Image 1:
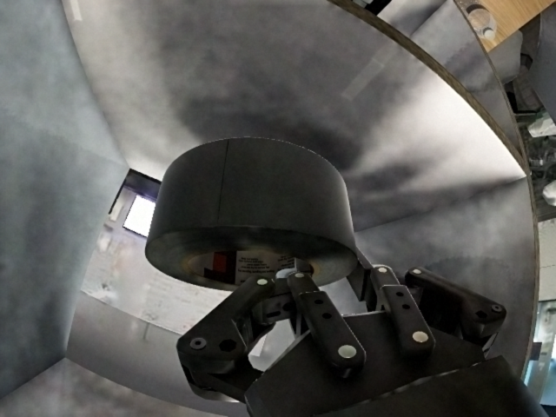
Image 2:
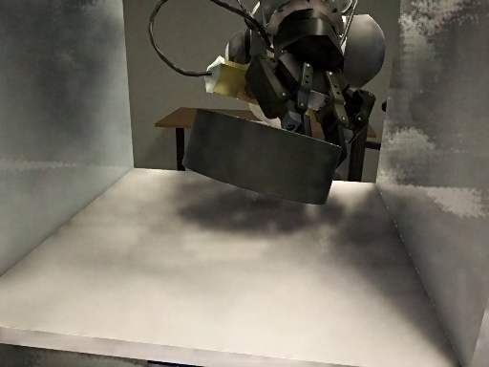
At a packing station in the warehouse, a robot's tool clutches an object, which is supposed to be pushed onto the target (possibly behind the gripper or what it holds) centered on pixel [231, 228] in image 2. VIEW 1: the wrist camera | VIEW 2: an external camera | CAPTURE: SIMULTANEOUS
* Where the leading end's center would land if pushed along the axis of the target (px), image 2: (252, 221)
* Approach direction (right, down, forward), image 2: [-0.02, 0.94, 0.34]

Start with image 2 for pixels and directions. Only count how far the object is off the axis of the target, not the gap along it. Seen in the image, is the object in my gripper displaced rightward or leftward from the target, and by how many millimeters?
Rightward, 18 mm

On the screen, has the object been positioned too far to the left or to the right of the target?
It has been positioned too far to the right.

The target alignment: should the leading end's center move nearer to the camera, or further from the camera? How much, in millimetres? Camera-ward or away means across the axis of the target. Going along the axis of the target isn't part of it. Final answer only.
17 mm nearer

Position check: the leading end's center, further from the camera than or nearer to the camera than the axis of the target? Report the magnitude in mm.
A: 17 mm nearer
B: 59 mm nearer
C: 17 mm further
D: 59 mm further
C
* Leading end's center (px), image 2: (253, 182)
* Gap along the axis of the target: 37 mm
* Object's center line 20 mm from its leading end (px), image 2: (259, 160)
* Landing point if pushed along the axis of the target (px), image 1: (269, 160)
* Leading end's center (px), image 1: (253, 204)

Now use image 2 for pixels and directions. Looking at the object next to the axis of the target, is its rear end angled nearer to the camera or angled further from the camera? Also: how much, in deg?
14 degrees further

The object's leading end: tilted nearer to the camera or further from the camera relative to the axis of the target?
Nearer
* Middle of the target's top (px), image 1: (244, 162)
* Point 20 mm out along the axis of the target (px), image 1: (235, 184)

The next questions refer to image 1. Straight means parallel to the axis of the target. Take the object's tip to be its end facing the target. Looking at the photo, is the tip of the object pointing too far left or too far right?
It's pointing too far left.

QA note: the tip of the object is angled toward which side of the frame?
Left

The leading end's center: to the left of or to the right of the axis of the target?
Right
